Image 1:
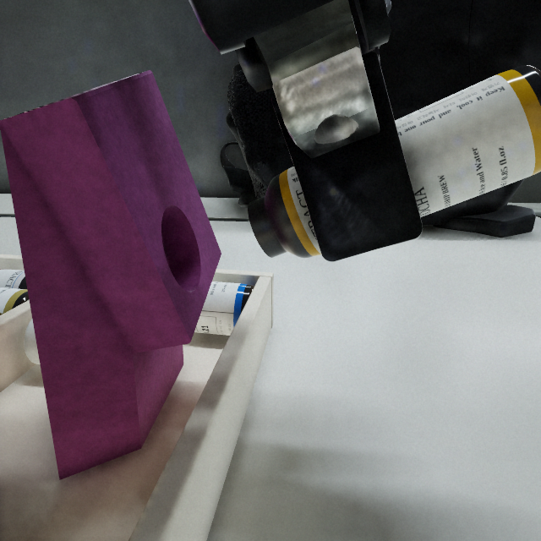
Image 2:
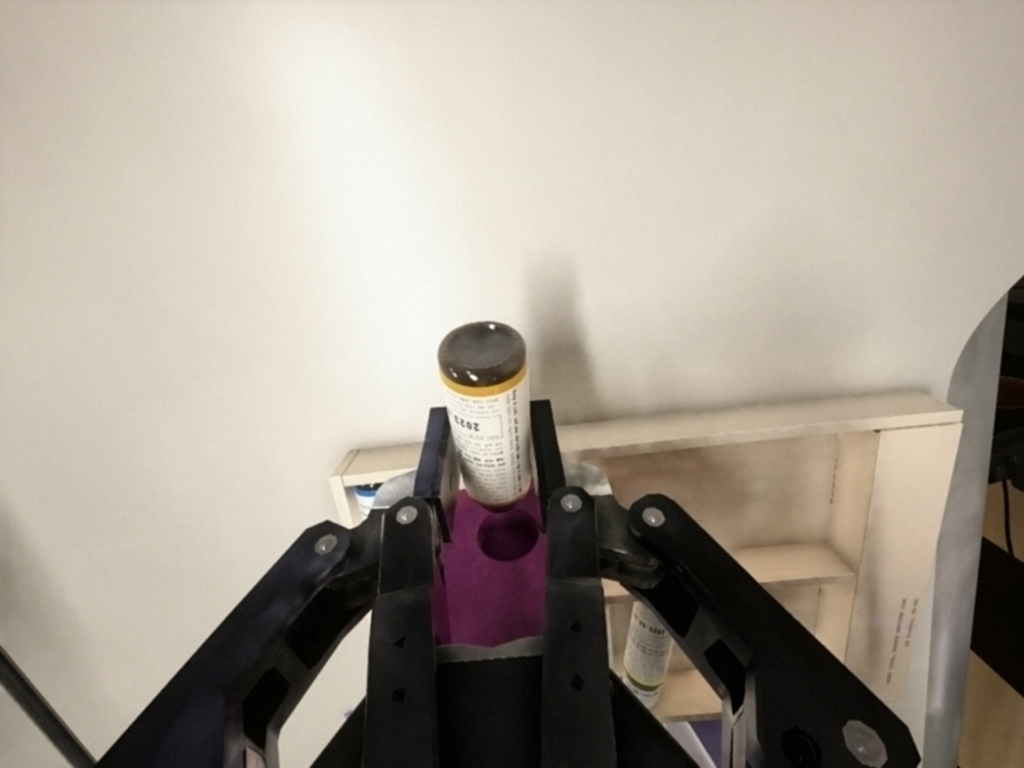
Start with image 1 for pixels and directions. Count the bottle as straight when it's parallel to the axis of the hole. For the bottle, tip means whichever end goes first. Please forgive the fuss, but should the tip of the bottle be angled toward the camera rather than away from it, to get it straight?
Yes
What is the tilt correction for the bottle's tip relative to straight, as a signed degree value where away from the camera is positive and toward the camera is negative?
-5.7°
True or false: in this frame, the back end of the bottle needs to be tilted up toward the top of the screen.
False
